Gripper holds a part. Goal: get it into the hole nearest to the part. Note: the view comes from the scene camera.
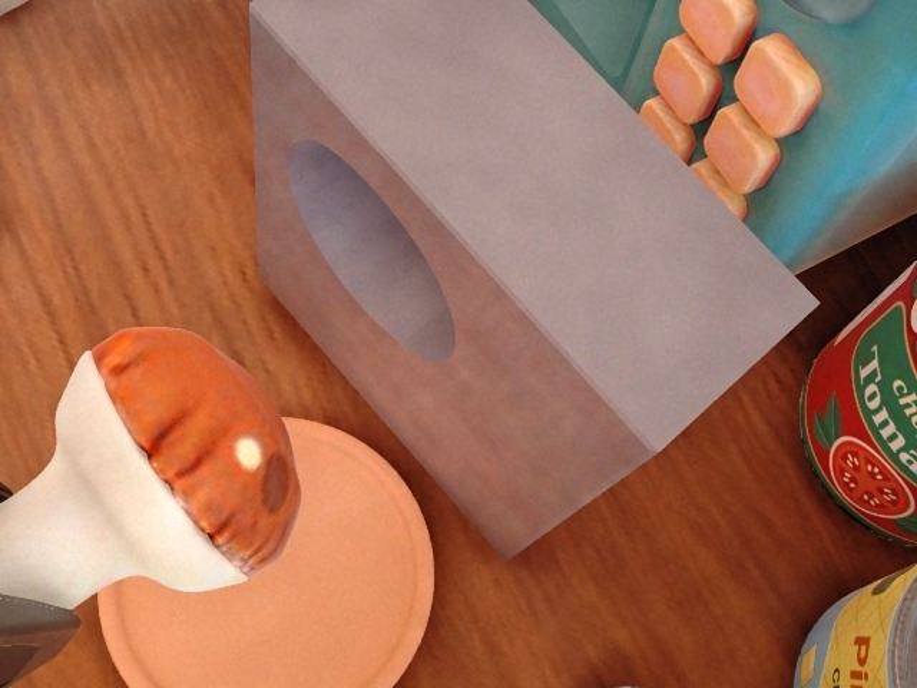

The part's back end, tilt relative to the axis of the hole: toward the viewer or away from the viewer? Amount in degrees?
3° away
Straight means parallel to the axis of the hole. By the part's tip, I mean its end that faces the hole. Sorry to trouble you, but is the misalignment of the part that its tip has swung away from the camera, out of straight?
No
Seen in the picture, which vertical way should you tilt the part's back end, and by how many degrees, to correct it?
Down, 4°
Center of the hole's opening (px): [368, 254]
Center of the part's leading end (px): [268, 400]
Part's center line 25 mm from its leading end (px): [150, 478]
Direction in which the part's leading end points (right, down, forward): [0.79, -0.54, 0.29]
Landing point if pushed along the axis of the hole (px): [399, 300]
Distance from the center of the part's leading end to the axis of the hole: 10.9 mm
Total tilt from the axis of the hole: 5°
